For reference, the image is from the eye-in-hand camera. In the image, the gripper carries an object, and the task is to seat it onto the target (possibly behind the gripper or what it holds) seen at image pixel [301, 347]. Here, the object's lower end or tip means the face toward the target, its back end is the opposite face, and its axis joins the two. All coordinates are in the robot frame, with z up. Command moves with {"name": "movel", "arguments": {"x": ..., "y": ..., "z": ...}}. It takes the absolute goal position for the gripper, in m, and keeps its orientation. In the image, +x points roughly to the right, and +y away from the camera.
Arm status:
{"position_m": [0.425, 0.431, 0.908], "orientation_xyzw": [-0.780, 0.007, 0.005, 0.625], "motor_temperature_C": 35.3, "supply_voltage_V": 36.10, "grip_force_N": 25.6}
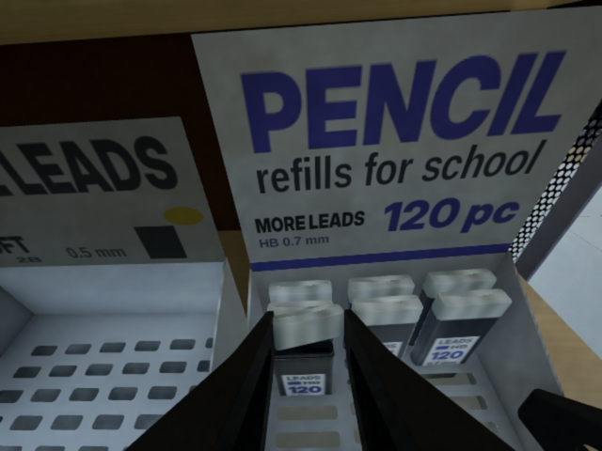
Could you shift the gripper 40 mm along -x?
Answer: {"name": "movel", "arguments": {"x": 0.385, "y": 0.431, "z": 0.908}}
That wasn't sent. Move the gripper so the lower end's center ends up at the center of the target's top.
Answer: {"name": "movel", "arguments": {"x": 0.421, "y": 0.433, "z": 0.896}}
